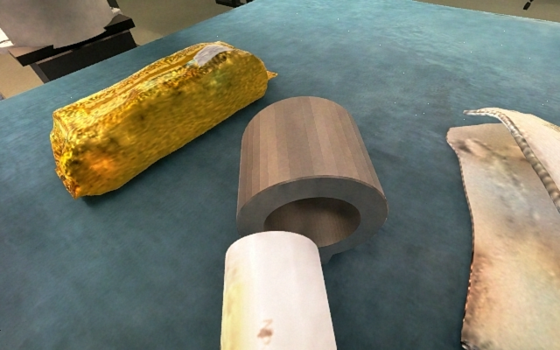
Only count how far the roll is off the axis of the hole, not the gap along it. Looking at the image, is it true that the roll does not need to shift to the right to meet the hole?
No
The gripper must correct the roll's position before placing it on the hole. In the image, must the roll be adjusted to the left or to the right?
To the right
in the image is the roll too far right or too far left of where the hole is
too far left
